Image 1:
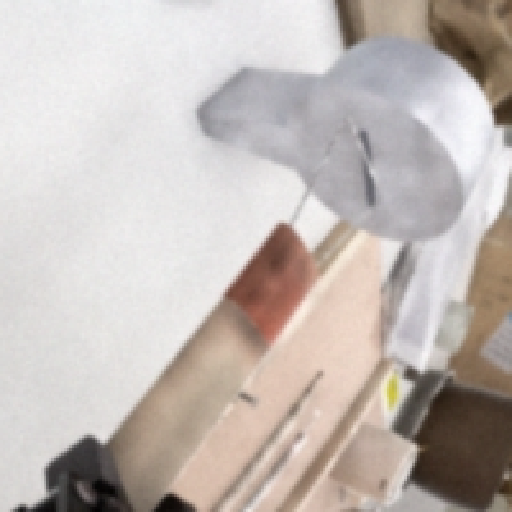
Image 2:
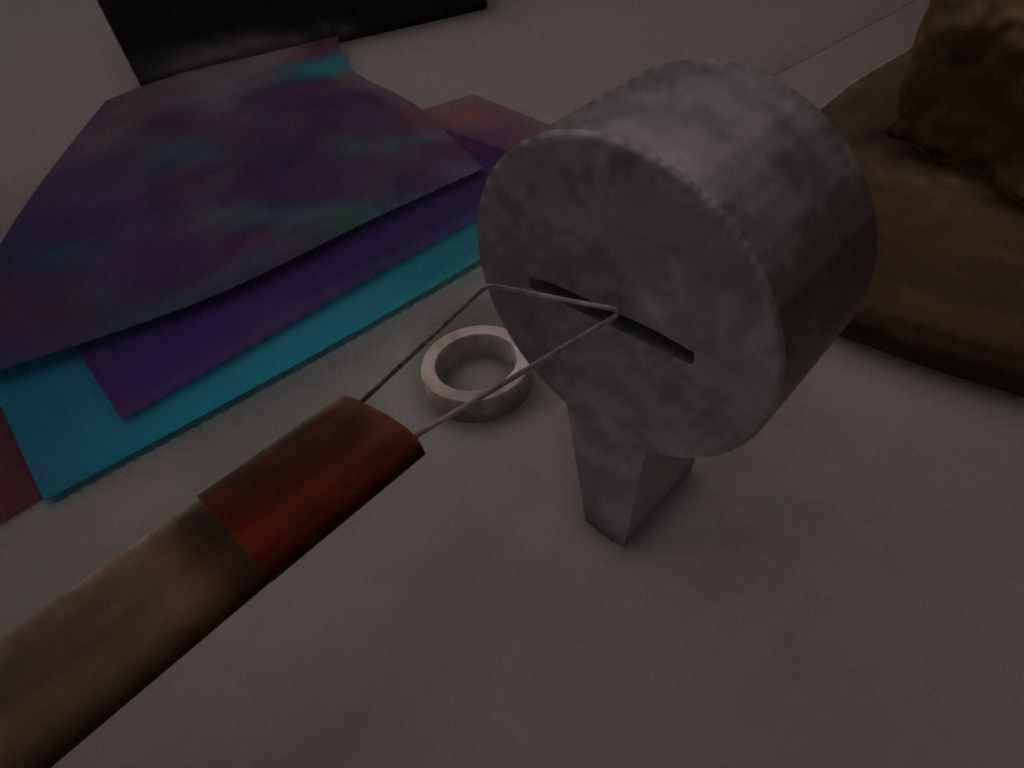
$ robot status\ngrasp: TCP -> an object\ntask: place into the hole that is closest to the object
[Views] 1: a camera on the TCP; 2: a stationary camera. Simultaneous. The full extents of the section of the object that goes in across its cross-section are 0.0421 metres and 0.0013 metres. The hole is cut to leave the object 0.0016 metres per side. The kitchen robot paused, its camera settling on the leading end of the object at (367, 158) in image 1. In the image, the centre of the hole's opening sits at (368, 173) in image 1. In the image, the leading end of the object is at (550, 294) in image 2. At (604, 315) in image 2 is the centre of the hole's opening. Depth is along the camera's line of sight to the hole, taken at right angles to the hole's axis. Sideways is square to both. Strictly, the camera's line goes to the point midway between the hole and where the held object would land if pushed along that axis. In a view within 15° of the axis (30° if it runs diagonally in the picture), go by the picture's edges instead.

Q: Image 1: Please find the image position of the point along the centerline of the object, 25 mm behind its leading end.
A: (335, 202)
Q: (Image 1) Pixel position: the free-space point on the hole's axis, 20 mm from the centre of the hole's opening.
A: (344, 206)
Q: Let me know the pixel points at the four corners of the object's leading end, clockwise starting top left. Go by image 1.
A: (348, 114), (350, 114), (383, 197), (381, 196)
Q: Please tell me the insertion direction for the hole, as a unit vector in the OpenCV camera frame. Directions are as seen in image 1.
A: [0.51, -0.60, 0.62]
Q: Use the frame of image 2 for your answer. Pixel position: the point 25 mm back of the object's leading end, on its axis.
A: (473, 355)
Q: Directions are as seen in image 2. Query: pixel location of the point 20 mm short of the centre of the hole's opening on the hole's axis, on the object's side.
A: (545, 364)
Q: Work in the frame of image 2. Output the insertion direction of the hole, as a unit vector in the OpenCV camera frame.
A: [0.68, -0.57, 0.46]
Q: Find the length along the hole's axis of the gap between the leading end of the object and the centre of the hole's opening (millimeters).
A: 3.8
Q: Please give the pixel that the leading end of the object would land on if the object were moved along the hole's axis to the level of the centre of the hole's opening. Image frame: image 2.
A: (561, 286)
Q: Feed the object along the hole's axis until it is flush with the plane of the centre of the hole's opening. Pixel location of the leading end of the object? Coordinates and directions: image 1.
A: (371, 151)
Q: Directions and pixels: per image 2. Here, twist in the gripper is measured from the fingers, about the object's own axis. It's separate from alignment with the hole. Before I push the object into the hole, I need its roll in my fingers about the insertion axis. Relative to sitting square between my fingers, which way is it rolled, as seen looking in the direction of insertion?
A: Clockwise
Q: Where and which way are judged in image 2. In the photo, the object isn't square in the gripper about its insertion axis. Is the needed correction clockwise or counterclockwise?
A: Counterclockwise
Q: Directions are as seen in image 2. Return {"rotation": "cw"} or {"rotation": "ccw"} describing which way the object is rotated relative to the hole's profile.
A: {"rotation": "ccw"}
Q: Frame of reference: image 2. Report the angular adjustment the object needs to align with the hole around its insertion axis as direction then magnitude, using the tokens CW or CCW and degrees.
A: CW 14
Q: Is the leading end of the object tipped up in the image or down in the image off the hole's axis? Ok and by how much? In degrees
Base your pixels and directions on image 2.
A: 0 degrees
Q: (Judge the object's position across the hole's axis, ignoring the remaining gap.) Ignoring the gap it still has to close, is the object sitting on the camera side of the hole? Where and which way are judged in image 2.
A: No
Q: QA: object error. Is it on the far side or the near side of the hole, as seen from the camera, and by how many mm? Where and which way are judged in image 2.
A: Far side, 5.8 mm
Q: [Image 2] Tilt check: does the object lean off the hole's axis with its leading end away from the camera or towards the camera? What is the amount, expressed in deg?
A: 1 degree away
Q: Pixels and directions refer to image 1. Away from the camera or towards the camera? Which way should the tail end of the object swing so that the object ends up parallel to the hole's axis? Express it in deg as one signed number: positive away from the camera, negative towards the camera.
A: -1
